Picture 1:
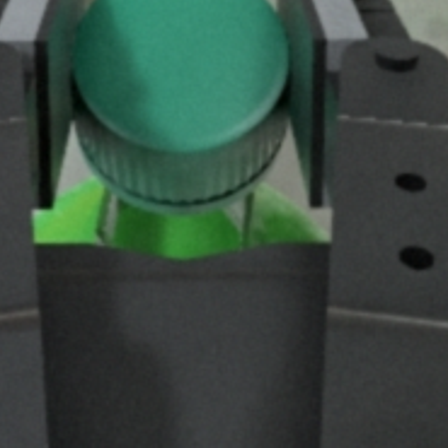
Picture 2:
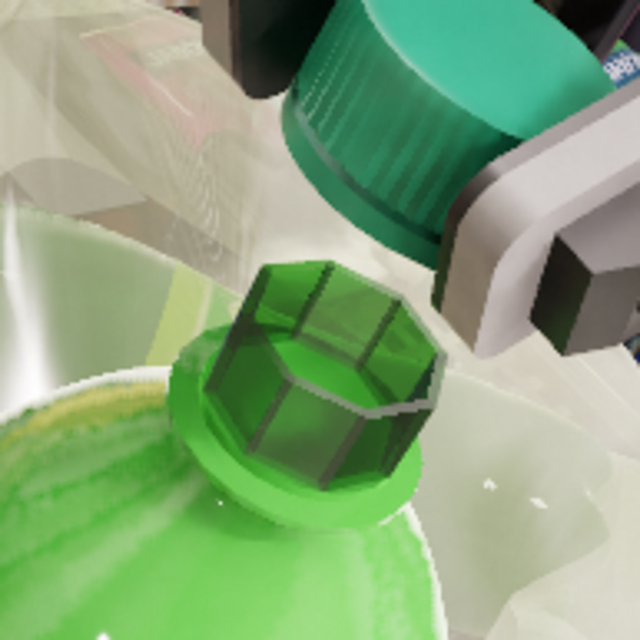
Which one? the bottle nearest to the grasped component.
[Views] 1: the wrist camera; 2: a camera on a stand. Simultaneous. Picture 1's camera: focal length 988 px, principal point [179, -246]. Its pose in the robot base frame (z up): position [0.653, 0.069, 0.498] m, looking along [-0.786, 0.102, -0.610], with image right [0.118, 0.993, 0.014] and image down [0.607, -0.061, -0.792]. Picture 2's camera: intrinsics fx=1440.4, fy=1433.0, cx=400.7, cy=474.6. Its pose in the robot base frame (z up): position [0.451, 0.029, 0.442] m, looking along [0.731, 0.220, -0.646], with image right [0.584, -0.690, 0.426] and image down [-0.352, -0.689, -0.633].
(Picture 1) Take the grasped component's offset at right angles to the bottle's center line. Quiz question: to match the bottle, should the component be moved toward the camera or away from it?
Toward it

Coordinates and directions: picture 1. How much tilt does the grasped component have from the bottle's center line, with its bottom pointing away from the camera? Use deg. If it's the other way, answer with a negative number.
2

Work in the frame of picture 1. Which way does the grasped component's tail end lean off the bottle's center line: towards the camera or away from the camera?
Towards
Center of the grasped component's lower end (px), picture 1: [181, 109]
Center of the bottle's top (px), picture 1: [176, 211]
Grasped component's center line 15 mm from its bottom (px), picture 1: [180, 52]
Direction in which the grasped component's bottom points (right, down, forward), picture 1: [0.00, 0.77, 0.64]
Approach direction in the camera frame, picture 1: [-0.01, 0.79, 0.61]
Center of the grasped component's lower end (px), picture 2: [420, 175]
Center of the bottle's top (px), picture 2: [348, 334]
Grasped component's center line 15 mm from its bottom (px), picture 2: [494, 56]
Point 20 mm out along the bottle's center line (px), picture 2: [425, 202]
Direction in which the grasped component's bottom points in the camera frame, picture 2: [-0.47, 0.63, 0.62]
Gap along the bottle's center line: 23.9 mm
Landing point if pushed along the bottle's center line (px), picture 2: [328, 337]
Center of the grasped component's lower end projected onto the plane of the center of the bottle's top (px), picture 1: [178, 193]
